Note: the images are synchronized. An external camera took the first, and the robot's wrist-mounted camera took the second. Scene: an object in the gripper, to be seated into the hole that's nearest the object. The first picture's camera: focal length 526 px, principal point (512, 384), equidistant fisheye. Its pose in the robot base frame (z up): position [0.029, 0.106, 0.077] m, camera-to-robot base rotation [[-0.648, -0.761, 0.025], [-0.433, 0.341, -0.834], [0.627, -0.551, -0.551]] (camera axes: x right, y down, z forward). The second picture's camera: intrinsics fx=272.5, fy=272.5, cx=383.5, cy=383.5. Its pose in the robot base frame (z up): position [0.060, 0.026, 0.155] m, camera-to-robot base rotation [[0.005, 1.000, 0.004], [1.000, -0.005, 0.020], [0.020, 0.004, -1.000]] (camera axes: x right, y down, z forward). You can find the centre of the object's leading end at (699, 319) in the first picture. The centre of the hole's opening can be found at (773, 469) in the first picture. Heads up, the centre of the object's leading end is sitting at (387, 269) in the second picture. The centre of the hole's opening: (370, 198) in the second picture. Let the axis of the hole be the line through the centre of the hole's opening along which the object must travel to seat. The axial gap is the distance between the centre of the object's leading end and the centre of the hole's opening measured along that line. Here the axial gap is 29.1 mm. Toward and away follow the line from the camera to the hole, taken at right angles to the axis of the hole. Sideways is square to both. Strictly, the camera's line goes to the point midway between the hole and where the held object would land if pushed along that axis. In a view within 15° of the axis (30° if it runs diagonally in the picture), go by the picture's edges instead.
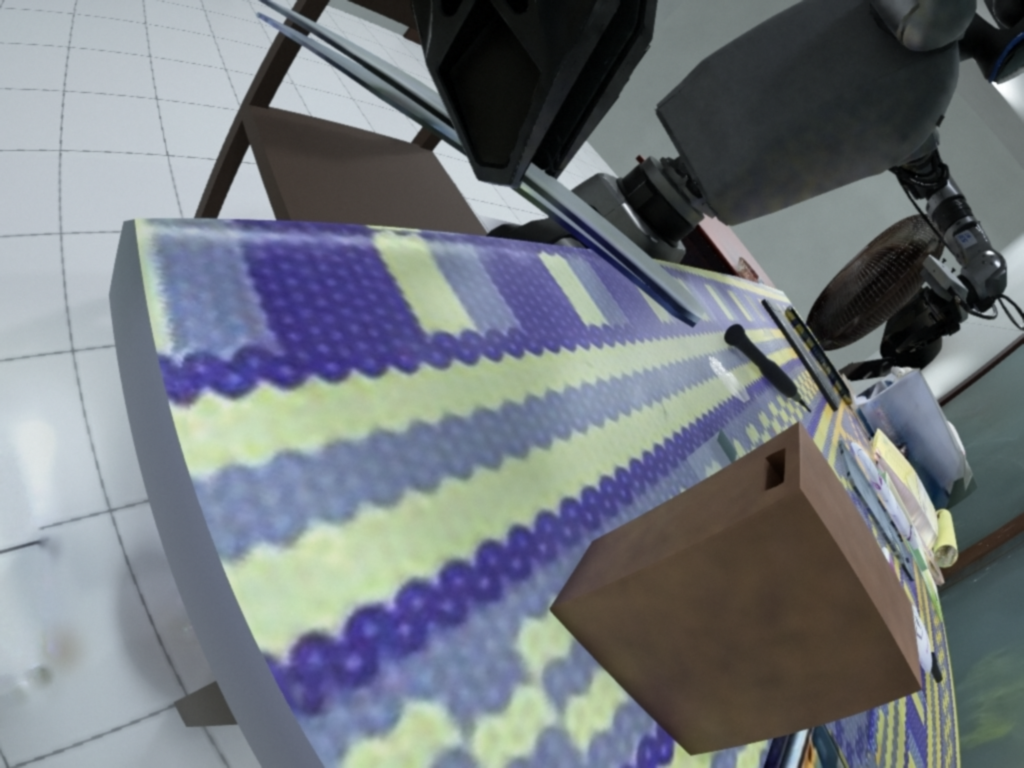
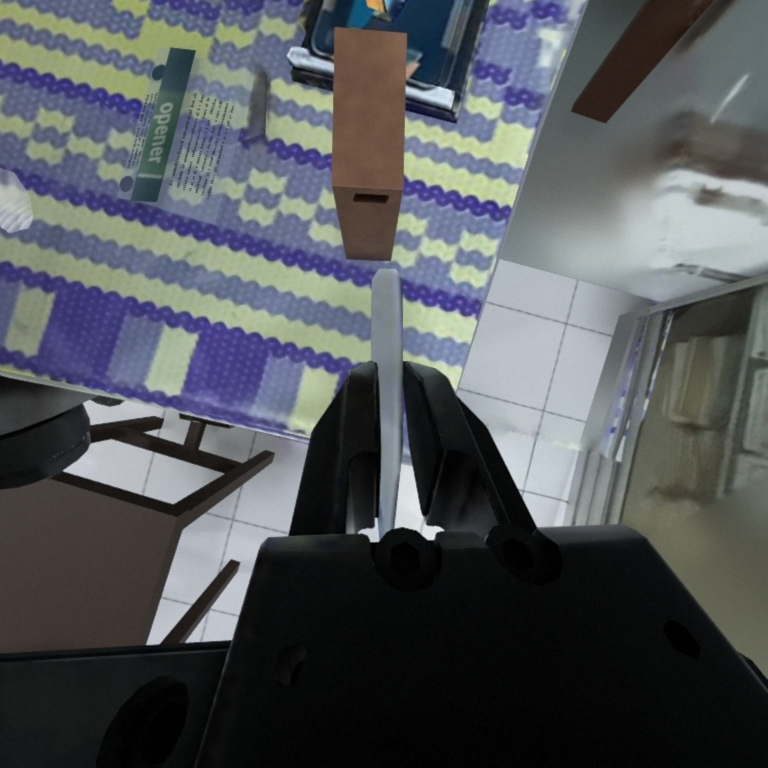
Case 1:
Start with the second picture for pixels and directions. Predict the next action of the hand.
Tilt the object's rear end 9° nearer to the camera, pivoting on its leading end. Twist it 2° clockwise, as seen from its rear end. Shift the object 6 mm to the left and 7 mm further from the camera. Then push it straight in.

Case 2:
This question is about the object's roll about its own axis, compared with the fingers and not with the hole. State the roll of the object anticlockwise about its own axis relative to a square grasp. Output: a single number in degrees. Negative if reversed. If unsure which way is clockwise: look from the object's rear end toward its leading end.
+3
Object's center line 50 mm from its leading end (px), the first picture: (455, 126)
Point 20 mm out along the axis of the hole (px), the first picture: (706, 378)
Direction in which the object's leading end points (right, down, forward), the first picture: [0.74, 0.66, -0.12]
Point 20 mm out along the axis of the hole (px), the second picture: (369, 252)
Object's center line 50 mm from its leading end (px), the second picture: (386, 407)
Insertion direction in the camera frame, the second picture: [0.02, -1.00, 0.00]
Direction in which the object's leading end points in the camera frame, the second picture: [0.00, -0.99, -0.17]
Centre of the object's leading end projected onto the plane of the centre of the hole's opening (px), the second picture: (388, 186)
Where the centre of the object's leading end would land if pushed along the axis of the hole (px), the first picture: (808, 466)
